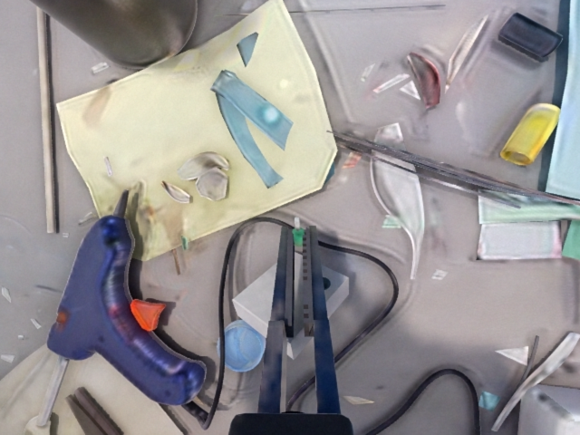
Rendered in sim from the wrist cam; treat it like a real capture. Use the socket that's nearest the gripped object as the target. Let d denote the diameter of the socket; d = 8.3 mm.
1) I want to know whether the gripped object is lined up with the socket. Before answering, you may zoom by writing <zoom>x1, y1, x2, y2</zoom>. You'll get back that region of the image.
<zoom>240, 220, 340, 320</zoom>
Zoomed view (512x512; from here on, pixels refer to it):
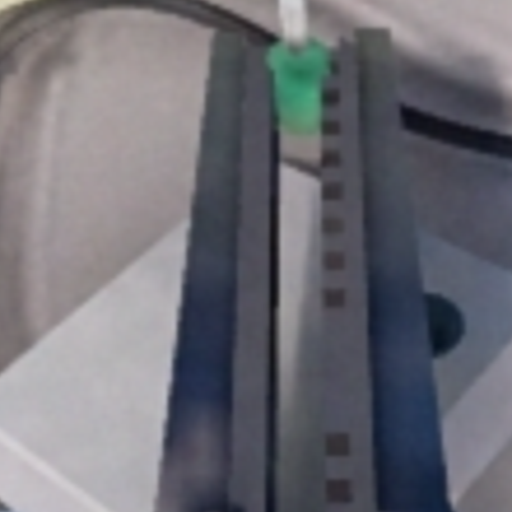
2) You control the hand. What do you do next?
Move the gripped object 10 mm right and 6 mm closer to the camera. Then slide it straight in.
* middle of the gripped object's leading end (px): x=305, y=119
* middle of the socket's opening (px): x=418, y=325
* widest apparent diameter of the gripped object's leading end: 66 px
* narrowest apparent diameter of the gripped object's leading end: 40 px
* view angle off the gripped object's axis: 52.2 deg
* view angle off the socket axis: 43.1 deg
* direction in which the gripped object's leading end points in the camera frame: [0.10, 0.84, 0.53]
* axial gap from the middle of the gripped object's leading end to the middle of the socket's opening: 26 mm
